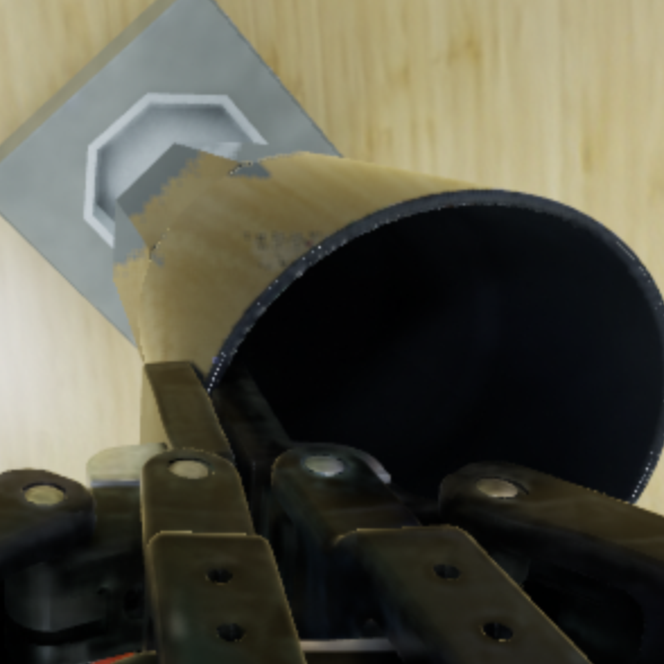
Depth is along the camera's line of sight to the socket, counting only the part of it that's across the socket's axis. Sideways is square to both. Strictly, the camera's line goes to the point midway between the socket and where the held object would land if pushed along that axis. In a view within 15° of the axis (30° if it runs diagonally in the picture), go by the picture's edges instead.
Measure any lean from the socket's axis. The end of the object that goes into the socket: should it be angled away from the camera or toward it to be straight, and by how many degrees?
Toward the camera, 6°
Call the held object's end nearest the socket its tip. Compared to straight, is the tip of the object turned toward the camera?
No
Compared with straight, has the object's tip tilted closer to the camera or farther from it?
Farther from the camera.
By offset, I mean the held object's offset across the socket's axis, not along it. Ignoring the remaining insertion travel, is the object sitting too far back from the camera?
No.
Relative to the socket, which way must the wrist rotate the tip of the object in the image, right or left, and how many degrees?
Right, 10 degrees
